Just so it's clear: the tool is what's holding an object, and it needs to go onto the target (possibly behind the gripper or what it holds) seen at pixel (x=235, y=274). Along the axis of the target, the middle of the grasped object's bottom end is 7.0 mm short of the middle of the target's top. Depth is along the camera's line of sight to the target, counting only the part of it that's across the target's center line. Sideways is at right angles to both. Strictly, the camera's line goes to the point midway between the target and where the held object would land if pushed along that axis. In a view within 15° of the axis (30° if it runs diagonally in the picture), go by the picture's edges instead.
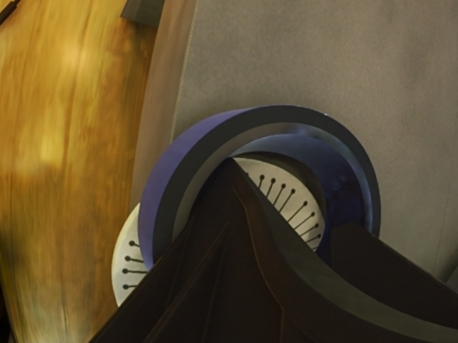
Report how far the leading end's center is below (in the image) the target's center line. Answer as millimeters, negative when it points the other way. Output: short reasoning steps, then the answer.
Leading end at (255, 224), target at (235, 274)
Gap along the axis ≈ 7.0 mm
Pushed straight on, it lands at (247, 219)
Its miss has a component of 50.8 px toward the top of the picture
Scale that way ≈ 2.26 px/mm
Offset = 50.8 / 2.26 = 22.5 mm
=> -22.5
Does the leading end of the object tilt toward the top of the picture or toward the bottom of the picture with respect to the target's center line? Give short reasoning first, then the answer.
Leading end at (255, 224)
10 mm back along its center line: (268, 230)
If it were straight, that would be at (268, 232)
The difference has a component of 1.6 px toward the top of the picture
At about 2.55 px/mm, that's 1.6 / 2.55 = 0.6 mm
Its tail end leans asin(0.6 / 10) = 3° that way, so its leading end points toward the bottom of the picture
=> Down
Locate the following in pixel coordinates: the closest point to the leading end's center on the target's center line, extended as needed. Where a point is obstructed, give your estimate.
(242, 280)
